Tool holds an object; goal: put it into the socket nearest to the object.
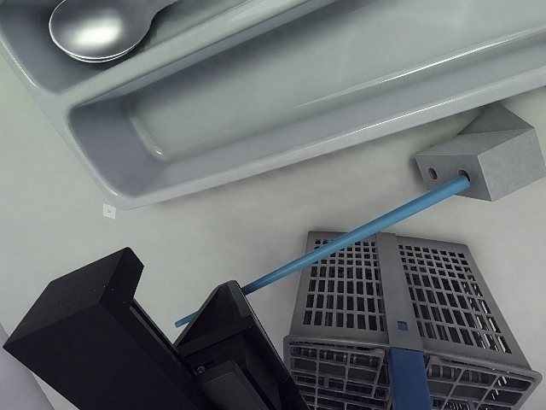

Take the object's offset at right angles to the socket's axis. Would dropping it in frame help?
No

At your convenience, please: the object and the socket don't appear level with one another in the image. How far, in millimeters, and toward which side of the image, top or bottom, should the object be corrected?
Toward the top, 2.8 mm

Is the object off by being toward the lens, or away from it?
Toward the lens, 6.6 mm.

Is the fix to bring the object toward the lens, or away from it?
Away from the lens, 6.6 mm.
